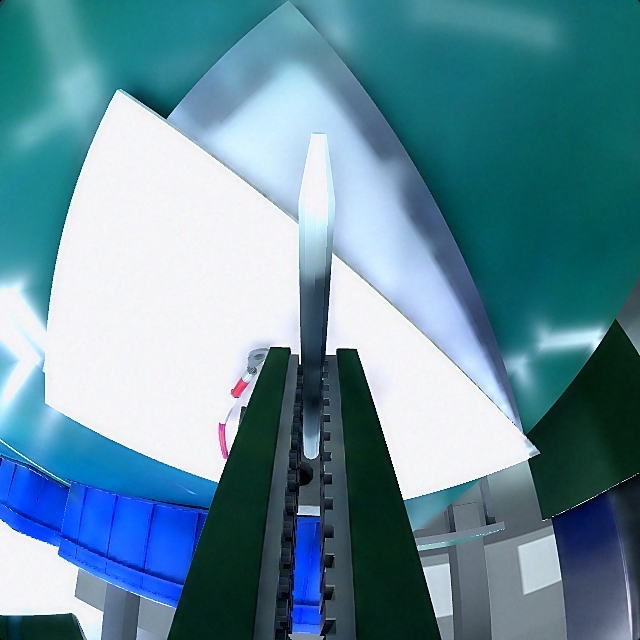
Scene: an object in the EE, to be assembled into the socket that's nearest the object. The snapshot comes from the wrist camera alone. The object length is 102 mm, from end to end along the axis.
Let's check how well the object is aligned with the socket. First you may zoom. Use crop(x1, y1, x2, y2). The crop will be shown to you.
crop(280, 400, 380, 500)
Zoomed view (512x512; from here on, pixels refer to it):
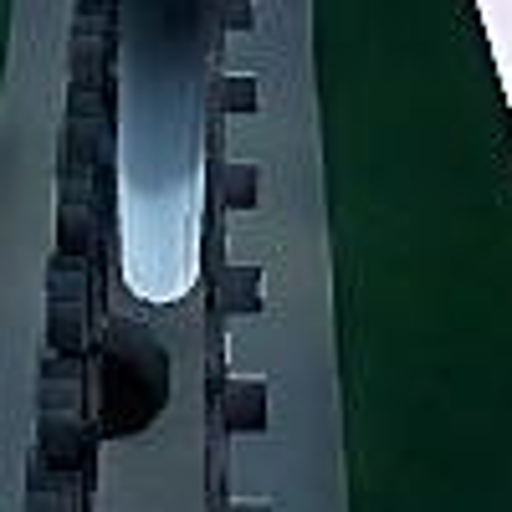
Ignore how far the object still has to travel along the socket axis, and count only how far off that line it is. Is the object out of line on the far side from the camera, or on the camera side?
On the far side from the camera, 4.2 mm.
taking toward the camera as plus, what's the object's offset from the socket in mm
-4.2 mm
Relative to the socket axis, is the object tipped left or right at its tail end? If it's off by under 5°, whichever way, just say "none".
Left
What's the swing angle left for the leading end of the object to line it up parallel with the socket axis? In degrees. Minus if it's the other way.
7
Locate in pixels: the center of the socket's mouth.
(100, 374)
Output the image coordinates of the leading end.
(160, 273)
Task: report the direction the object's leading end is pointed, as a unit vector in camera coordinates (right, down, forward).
[-0.03, 0.72, 0.69]
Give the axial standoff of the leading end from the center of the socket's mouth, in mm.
14.8 mm
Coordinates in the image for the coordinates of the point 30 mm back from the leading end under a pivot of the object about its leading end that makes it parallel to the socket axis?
(230, 89)
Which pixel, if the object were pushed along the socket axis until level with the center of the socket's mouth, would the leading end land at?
(135, 335)
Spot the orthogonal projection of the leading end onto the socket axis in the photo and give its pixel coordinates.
(120, 316)
